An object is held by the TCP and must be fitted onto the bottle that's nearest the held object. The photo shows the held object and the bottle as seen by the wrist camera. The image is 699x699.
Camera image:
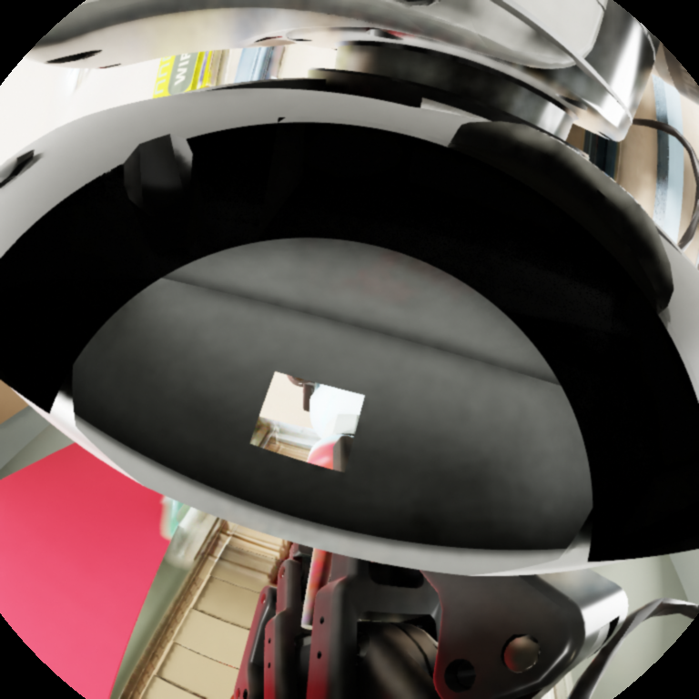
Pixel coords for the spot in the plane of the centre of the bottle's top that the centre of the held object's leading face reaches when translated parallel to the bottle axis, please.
(344, 448)
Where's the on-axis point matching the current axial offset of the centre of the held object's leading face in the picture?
(342, 464)
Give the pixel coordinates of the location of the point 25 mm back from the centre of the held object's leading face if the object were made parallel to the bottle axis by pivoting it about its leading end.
(331, 503)
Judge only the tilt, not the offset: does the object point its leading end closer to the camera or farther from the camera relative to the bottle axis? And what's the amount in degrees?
7° farther
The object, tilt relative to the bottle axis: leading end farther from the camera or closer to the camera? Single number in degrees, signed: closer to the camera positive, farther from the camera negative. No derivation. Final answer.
-7
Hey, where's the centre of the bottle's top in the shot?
(345, 451)
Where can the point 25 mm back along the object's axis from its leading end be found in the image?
(334, 499)
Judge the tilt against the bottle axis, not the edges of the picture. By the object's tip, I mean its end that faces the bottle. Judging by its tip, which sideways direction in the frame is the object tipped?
Left
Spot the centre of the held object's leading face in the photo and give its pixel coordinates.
(341, 461)
